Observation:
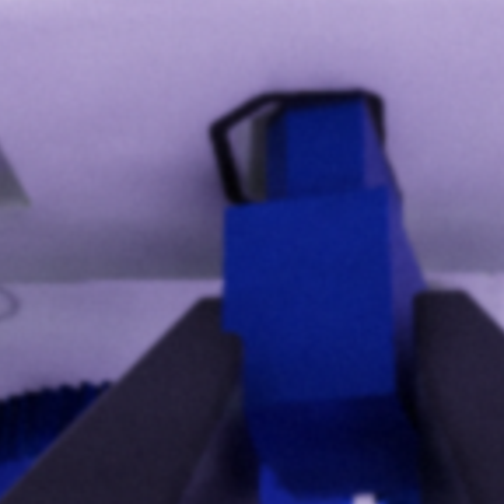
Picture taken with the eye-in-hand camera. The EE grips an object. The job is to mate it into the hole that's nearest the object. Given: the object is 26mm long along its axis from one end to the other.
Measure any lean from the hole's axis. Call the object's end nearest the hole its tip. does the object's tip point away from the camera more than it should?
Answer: yes

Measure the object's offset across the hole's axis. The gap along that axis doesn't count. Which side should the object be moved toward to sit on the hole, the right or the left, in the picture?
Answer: left

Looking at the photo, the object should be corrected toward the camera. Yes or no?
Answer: No
